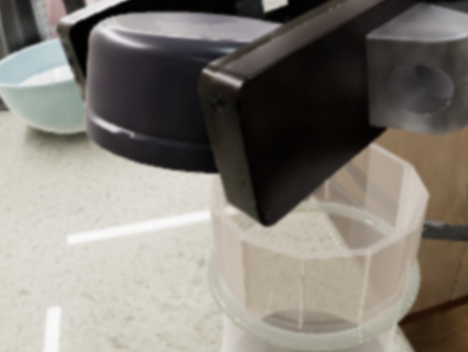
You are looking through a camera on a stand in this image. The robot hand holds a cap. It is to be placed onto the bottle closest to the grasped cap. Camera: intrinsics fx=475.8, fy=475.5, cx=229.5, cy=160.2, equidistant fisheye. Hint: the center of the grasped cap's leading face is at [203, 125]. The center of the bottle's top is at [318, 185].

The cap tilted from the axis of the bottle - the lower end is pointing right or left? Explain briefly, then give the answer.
Lower end at [203, 125]
10 mm back along its center line: [207, 69]
If it were straight, that would be at [198, 71]
The difference has a component of 9.1 px right
At about 5.98 px/mm, that's 9.1 / 5.98 = 1.5 mm
Its back end leans asin(1.5 / 10) = 9° that way, so its lower end points left
So: Left
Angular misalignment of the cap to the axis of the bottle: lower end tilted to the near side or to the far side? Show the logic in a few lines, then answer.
Lower end at [203, 125]
10 mm back along its center line: [207, 69]
If it were straight, that would be at [198, 71]
The difference has a component of 2.5 px to the far side
At about 2.06 px/mm, that's 2.5 / 2.06 = 1.2 mm
Its back end leans asin(1.2 / 10) = 7° that way, so its lower end points to the near side
So: Near side
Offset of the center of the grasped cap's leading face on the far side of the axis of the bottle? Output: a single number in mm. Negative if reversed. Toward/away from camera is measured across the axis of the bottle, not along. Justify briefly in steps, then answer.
Lower end at [203, 125], bottle at [318, 185]
Gap along the axis ≈ 6.4 mm
Pushed straight on, it lands at [207, 157]
Its miss has a component of 33.0 px to the far side
Scale that way ≈ 3.09 px/mm
Offset = 33.0 / 3.09 = 10.7 mm
So: 10.7
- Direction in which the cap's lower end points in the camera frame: [-0.09, 0.91, 0.40]
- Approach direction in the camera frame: [0.07, 0.86, 0.50]
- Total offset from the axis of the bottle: 21.6 mm
